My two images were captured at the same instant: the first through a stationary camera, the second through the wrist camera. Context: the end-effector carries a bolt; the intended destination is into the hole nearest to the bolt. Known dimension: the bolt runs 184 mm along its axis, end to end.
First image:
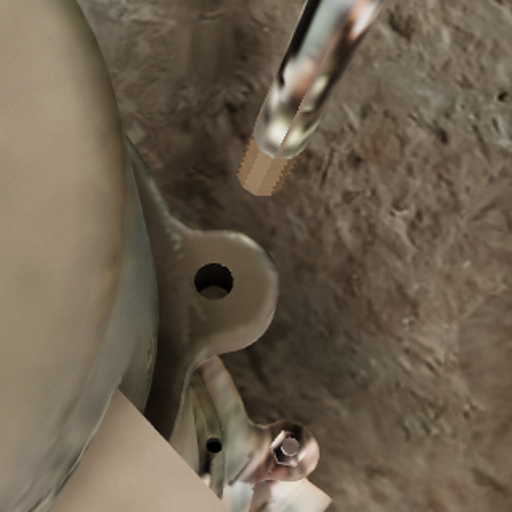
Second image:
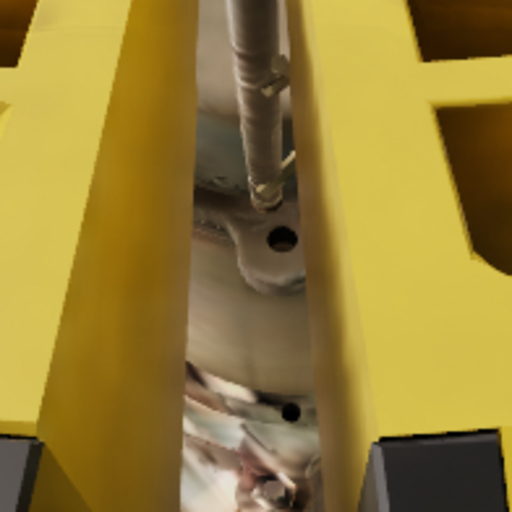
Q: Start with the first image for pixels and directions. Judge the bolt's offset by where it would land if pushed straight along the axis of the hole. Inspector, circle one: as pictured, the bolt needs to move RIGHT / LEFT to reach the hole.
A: Left
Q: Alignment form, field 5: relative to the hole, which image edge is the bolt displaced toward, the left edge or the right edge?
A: Right edge
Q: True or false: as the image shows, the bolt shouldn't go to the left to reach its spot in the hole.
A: False
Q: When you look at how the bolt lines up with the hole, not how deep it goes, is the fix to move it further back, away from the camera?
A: Yes
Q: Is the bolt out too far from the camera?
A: No
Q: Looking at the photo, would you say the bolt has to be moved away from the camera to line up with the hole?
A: Yes
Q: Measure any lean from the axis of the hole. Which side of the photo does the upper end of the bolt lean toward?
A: The right.
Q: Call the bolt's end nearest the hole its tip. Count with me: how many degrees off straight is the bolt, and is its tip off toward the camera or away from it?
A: 3 degrees, toward the camera.
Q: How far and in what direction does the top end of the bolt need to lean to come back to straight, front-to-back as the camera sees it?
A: 3° toward the camera
